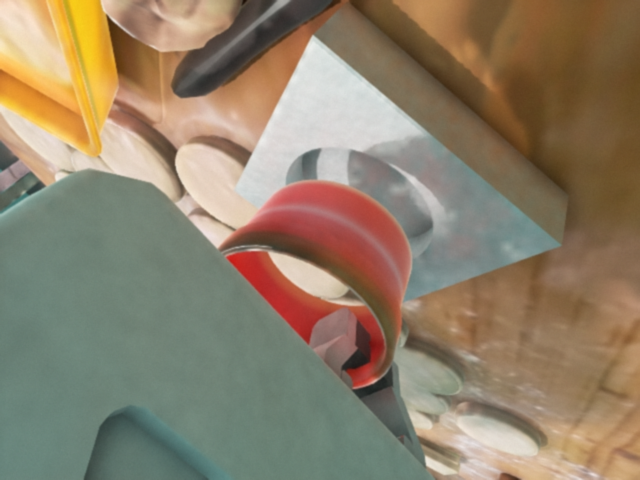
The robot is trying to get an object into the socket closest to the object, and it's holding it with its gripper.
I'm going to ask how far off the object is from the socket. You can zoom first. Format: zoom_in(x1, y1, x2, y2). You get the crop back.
zoom_in(170, 110, 510, 450)
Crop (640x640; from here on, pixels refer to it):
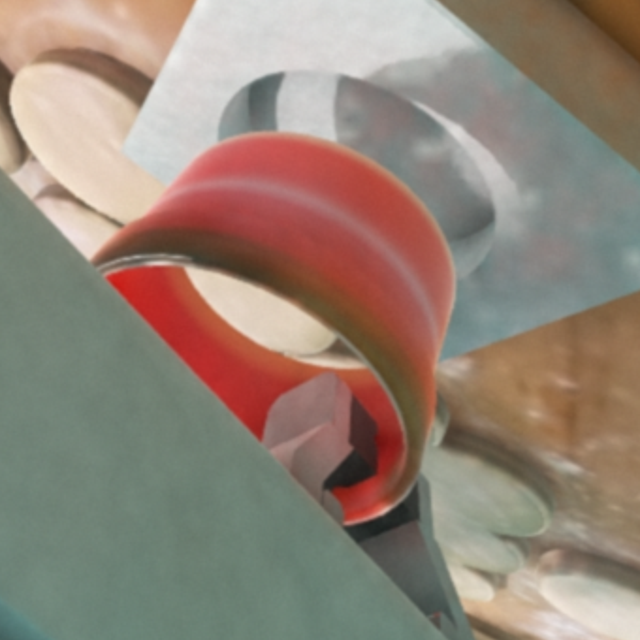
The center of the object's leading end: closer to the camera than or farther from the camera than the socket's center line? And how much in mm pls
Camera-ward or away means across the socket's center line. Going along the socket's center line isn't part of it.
0.7 mm closer
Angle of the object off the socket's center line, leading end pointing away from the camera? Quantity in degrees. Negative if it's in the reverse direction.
14
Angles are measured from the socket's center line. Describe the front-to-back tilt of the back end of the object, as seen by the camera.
Leaning toward the camera
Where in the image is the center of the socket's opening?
(347, 193)
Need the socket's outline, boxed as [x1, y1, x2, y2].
[217, 70, 495, 290]
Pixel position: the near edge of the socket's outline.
(402, 97)
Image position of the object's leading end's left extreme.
(172, 191)
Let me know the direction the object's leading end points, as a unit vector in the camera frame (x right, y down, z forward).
[0.36, -0.60, 0.72]
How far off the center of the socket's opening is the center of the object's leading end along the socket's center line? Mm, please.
23.5 mm
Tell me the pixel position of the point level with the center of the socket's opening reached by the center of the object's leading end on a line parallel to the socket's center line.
(345, 190)
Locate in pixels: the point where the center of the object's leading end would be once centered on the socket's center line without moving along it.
(305, 267)
